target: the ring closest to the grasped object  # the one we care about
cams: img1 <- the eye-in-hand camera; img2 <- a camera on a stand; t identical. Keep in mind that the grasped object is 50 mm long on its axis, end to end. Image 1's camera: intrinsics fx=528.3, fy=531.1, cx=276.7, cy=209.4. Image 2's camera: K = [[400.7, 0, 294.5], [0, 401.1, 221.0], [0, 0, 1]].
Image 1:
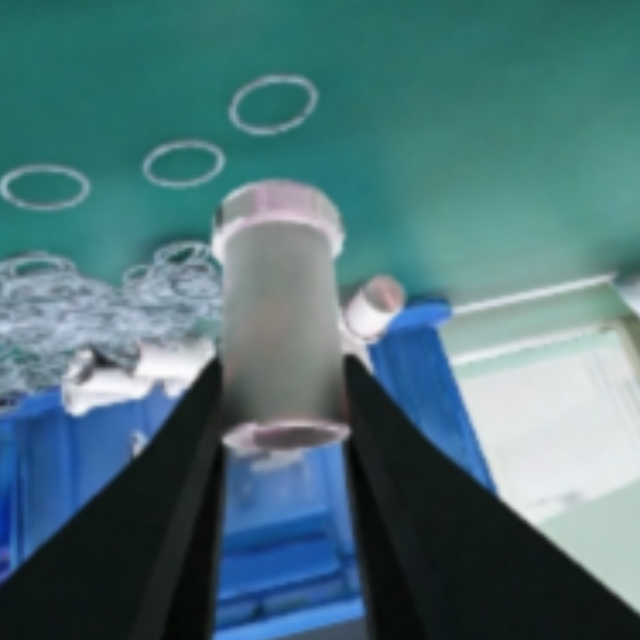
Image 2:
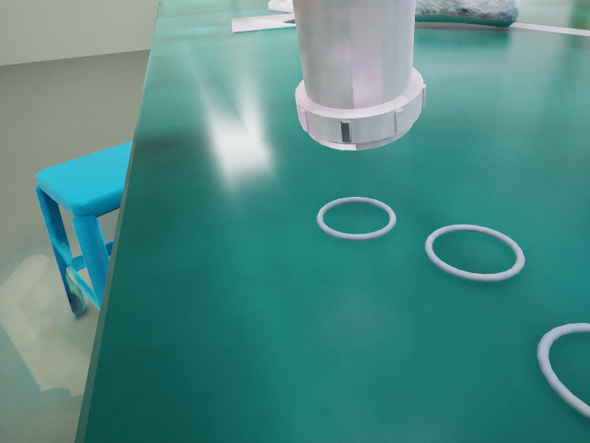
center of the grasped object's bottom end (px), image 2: (359, 122)
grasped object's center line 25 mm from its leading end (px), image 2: (353, 17)
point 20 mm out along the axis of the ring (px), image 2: (356, 154)
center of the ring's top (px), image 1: (273, 107)
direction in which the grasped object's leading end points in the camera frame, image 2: [0.15, 0.72, 0.68]
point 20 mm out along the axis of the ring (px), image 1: (290, 171)
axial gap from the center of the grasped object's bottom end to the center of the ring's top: 3.13 cm
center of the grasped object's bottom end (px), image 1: (275, 211)
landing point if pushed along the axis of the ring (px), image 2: (357, 226)

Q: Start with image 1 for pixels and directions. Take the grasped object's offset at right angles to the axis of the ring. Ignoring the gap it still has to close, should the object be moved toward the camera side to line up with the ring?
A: No

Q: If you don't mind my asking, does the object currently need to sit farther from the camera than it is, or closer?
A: farther

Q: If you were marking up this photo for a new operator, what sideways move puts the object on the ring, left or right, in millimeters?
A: Right, 5.8 mm

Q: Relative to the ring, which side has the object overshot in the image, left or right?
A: Left
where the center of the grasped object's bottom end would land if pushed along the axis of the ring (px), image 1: (250, 106)
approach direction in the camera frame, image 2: [0.07, 0.85, 0.52]
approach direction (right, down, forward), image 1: [-0.21, -0.88, 0.43]
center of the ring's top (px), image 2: (356, 215)

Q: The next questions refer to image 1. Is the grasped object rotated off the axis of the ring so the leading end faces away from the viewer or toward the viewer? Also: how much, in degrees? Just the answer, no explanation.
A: away, 9.6 deg

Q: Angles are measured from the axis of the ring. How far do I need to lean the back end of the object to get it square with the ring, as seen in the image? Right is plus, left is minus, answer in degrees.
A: 8.8°
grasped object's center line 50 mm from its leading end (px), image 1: (285, 436)

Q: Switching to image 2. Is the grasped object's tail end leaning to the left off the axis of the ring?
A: yes

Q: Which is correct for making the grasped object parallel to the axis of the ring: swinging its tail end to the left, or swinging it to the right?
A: right
